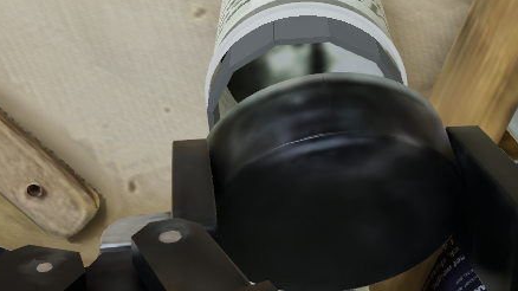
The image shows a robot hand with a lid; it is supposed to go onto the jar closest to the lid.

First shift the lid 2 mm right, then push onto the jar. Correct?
No. That move goes the wrong way. Tilt the lid's rear end 5.3° left and 17.2° towards the camera, pivoting on its leading end. Move the lid 2 mm left. Then slide it straight on.
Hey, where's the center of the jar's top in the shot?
(307, 128)
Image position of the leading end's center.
(321, 161)
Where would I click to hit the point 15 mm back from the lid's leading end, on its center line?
(334, 219)
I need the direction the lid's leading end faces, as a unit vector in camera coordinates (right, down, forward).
[-0.05, -0.68, 0.73]
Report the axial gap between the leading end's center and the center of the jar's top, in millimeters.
14 mm
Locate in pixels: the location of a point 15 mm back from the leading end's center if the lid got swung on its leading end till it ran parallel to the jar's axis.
(325, 203)
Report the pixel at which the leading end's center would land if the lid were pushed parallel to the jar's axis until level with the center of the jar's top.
(318, 128)
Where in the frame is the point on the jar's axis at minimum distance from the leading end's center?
(309, 161)
